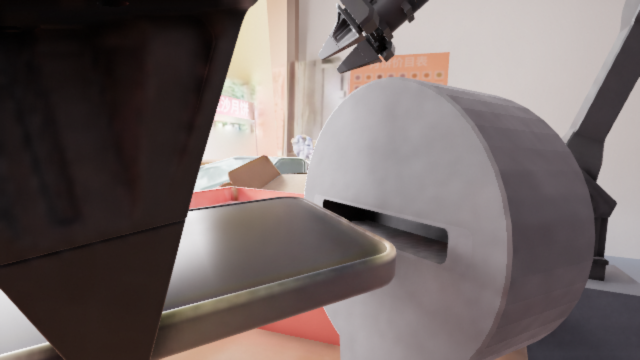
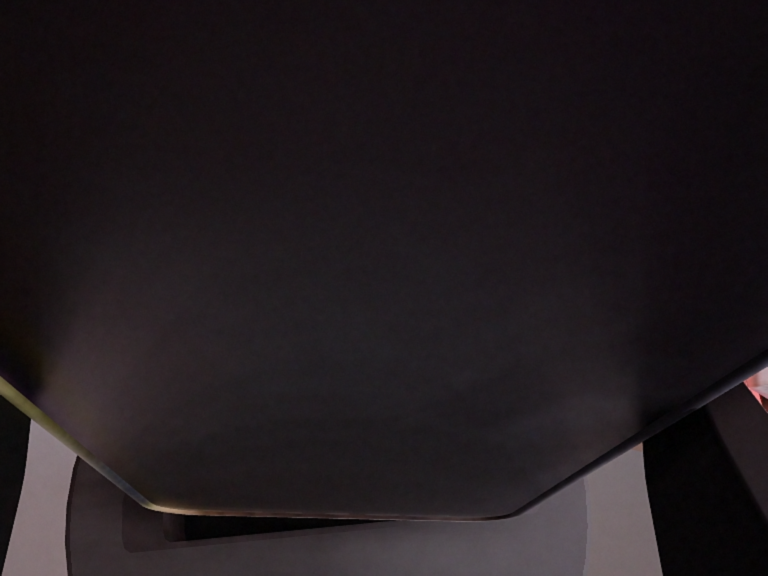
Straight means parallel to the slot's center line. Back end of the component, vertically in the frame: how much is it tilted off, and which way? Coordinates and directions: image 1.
6°, down

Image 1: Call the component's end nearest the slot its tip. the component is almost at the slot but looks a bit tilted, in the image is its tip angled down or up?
its tip is angled up.

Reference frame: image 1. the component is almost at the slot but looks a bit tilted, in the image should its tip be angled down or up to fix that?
its tip should be angled down.

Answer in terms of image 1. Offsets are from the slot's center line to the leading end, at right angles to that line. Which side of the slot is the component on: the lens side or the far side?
the lens side

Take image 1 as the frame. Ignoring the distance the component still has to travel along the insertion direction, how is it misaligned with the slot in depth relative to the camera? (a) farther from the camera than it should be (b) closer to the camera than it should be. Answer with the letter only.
b

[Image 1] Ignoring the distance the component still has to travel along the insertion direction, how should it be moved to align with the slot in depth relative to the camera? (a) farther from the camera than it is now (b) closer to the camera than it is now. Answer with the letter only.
a

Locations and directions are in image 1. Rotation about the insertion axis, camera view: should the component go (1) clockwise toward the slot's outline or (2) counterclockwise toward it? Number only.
2

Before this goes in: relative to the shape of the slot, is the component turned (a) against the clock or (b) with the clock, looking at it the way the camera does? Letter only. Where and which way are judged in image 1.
b

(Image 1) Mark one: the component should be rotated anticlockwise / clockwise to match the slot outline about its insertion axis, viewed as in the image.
anticlockwise

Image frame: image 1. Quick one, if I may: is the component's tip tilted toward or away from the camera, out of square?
Toward

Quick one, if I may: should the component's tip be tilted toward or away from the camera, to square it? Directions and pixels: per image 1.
Away

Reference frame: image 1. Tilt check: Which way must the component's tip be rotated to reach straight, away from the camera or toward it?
The tip must be rotated 2° away from the camera.
